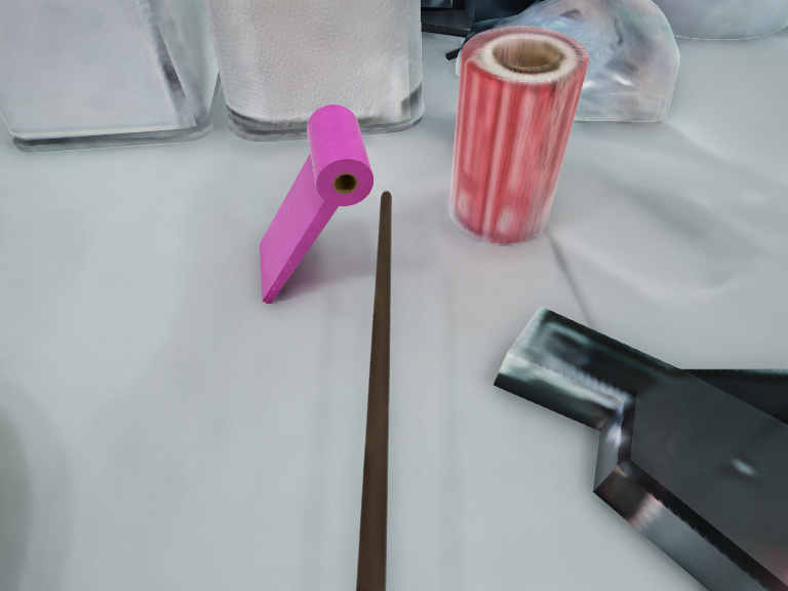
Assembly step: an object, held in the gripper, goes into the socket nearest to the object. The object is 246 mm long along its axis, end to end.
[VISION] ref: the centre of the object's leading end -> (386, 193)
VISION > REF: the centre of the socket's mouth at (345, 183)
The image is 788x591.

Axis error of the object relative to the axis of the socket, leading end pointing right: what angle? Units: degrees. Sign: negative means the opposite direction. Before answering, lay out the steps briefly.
Leading end at (386, 193)
50 mm back along its center line: (382, 305)
If it were straight, that would be at (417, 294)
The difference has a component of 36.8 px left
At about 3.28 px/mm, that's 36.8 / 3.28 = 11.2 mm
Its back end leans asin(11.2 / 50) = 13° that way, so its leading end points right
=> 13

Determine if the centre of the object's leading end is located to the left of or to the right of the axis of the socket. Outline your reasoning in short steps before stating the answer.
Leading end at (386, 193), socket at (345, 183)
Gap along the axis ≈ 8.2 mm
Pushed straight in, it lands at (382, 180)
Its miss has a component of 36.7 px right
Scale that way ≈ 2.71 px/mm
Offset = 36.7 / 2.71 = 13.5 mm
=> Right

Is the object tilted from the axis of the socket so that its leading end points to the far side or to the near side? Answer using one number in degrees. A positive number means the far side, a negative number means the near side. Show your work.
If it were straight, the object would be seen about 39° from end-on
It's seen about 43° from end-on
Its back end leans 43 - 39 = 4° to the far side, so its leading end points to the near side
=> -4

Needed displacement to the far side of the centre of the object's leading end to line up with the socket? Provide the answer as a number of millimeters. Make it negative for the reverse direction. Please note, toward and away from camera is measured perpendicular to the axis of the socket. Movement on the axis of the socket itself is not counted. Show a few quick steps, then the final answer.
Leading end at (386, 193), socket at (345, 183)
Gap along the axis ≈ 8.2 mm
Pushed straight in, it lands at (382, 180)
Its miss has a component of 6.2 px to the far side
Scale that way ≈ 2.21 px/mm
Offset = 6.2 / 2.21 = 2.8 mm
=> -2.8

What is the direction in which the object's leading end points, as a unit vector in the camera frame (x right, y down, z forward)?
[0.02, -0.80, 0.60]
